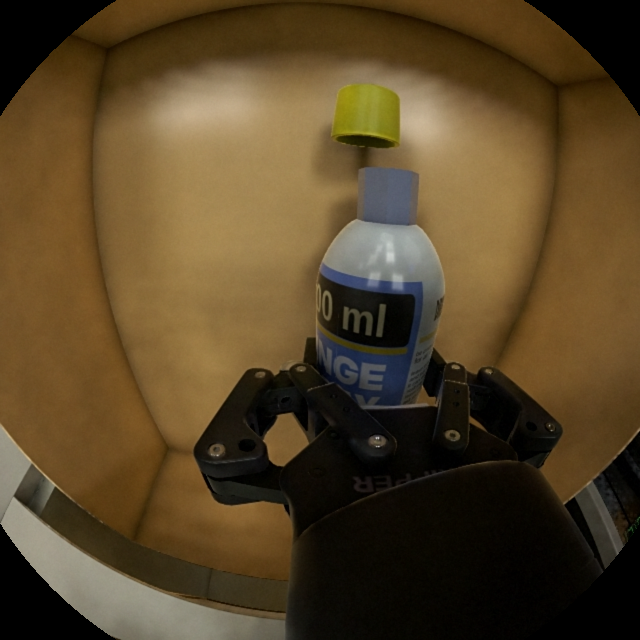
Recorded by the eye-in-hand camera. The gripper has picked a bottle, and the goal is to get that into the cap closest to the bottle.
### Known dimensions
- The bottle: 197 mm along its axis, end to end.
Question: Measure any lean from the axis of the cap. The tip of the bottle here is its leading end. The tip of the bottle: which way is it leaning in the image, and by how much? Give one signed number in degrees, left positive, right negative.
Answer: 4°
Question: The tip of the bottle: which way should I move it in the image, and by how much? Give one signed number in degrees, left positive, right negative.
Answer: -4°
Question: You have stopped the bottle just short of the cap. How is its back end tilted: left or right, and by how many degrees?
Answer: Right, 4°
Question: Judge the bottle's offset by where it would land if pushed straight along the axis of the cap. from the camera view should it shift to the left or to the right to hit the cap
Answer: to the left
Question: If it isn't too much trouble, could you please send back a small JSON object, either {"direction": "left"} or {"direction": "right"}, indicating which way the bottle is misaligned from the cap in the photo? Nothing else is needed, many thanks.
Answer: {"direction": "right"}
